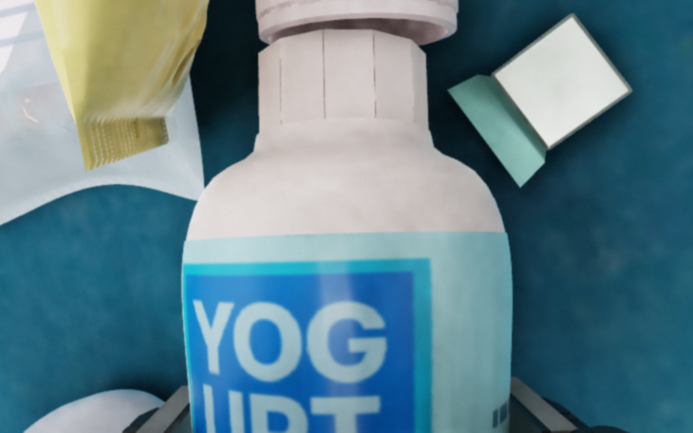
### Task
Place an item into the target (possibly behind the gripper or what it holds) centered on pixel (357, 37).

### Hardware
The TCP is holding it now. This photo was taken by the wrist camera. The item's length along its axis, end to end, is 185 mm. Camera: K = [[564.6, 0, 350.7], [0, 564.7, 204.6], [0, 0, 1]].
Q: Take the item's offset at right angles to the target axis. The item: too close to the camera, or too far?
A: Too far
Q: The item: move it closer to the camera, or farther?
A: Closer
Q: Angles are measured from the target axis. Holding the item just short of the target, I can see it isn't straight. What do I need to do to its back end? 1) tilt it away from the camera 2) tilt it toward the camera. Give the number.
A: 1
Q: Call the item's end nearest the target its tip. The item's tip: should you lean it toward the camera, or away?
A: toward
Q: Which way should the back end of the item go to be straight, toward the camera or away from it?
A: Away from the camera, by 11.1°.
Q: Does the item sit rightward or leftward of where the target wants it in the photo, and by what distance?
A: Leftward, 3.6 mm
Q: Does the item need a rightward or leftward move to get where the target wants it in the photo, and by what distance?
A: Rightward, 3.6 mm
